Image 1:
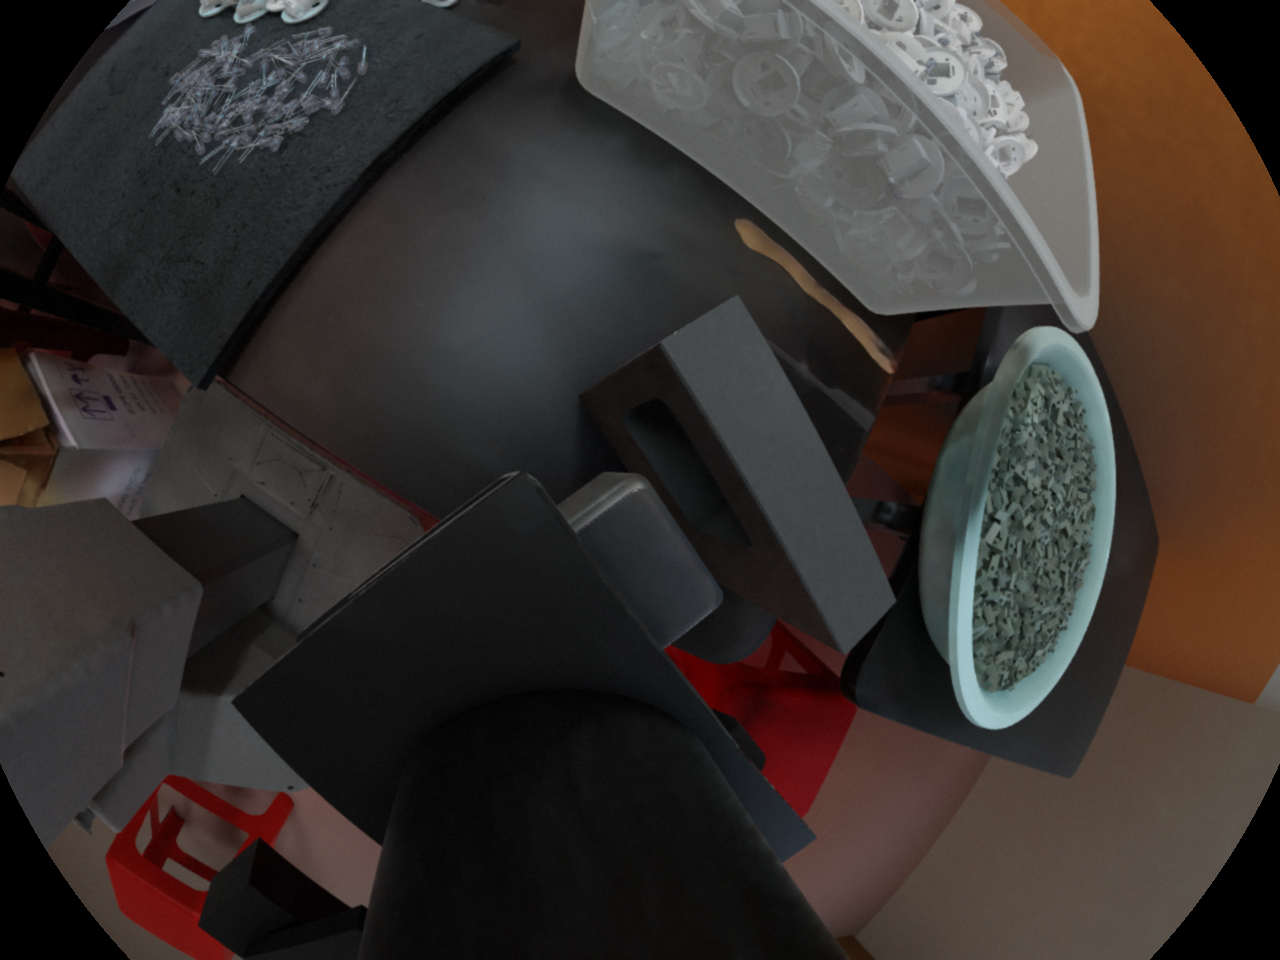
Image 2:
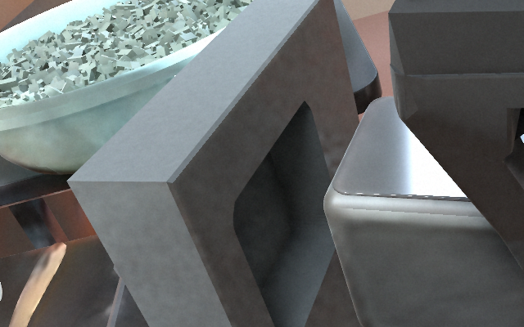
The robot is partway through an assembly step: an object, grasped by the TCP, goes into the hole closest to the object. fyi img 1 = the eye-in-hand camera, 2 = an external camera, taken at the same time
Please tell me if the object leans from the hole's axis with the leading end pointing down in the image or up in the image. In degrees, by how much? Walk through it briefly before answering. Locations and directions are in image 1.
Leading end at (664, 529)
20 mm back along its center line: (620, 564)
If it were straight, that would be at (620, 563)
The difference has a component of 0.3 px down in the image
At about 2.85 px/mm, that's 0.3 / 2.85 = 0.1 mm
Its tail end leans asin(0.1 / 20) = 0° that way
=> 0°

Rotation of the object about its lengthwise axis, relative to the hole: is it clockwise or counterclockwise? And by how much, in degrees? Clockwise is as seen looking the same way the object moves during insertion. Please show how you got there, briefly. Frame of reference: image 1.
Across its leading end, its midline runs from (623, 468) to (702, 584)
Matched to the hole, that would run from (623, 469) to (702, 584)
So it's rolled about 1° counterclockwise
=> 1° counterclockwise

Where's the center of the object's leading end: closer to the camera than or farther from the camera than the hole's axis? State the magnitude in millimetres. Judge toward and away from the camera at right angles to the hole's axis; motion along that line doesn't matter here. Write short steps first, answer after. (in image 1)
Image 1: leading end at (664, 529), hole at (680, 474)
Image 2: leading end at (362, 209), hole at (298, 221)
Let g be the gap along the axis, d the offset away from image 1's camera, and s the offset downward in image 1
s ≈ 11.6 mm
In image 1 it looks 16.3 mm out along the axis: 0.96 g + 0.27 d - 0.01 s = 16.3
In image 2 it looks -4.4 mm across the axis (down is positive): 0.51 d - 0.86 s = -4.4
Solving: g = 14.0 mm, d = 10.9 mm
=> 10.9 mm farther
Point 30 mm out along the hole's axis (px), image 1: (610, 528)
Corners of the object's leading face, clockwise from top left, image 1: (606, 467), (644, 471), (733, 602), (678, 569)
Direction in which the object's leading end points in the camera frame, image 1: [0.78, -0.59, 0.21]
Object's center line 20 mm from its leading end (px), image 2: (431, 211)
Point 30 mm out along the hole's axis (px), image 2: (404, 226)
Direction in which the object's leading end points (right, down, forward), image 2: [-0.89, 0.01, 0.46]
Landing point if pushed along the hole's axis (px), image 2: (318, 208)
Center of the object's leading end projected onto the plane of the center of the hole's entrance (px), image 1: (694, 506)

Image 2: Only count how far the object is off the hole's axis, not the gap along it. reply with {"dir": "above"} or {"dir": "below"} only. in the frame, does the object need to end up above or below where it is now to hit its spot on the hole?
{"dir": "below"}

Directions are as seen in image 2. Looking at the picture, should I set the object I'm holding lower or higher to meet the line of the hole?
lower
